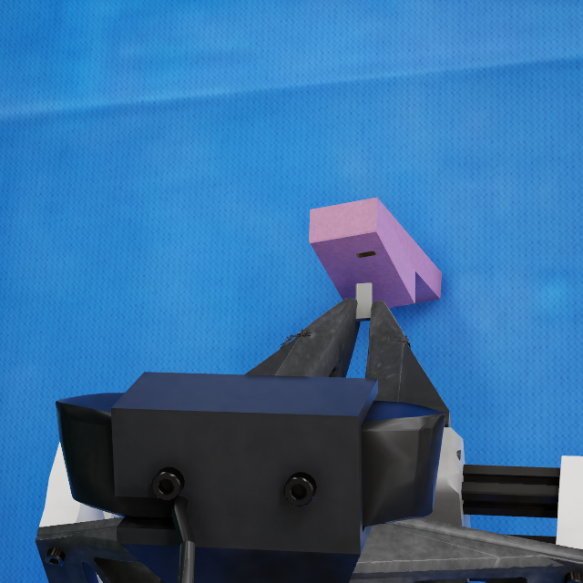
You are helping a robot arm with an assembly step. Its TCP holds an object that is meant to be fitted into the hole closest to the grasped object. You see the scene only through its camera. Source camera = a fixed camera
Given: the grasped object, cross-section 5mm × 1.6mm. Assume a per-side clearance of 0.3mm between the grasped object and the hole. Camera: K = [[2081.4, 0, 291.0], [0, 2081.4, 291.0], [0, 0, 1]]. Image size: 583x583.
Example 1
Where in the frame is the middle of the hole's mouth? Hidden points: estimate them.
(366, 254)

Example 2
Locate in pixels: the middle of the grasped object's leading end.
(363, 284)

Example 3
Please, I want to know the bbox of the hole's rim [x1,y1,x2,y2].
[357, 251, 375, 257]

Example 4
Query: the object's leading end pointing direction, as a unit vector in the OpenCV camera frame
[0.02, -0.82, 0.57]

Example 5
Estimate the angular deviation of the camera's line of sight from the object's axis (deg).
55

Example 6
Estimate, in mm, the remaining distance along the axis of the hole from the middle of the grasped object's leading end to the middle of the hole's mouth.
8.2 mm

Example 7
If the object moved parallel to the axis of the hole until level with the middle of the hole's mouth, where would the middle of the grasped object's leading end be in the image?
(364, 263)

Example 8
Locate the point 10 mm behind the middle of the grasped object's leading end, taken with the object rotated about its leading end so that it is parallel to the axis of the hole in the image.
(363, 311)

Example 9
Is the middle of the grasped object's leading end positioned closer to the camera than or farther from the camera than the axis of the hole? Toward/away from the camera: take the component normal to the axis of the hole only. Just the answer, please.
farther

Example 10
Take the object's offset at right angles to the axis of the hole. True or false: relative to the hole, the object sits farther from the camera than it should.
True

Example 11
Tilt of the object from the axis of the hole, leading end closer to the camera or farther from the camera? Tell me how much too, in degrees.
0°

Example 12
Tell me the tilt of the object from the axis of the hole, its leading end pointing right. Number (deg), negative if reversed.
-1

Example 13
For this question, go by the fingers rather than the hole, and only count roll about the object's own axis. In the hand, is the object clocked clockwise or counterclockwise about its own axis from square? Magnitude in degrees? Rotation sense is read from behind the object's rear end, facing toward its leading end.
1° counterclockwise

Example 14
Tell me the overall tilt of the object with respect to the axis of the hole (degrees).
1
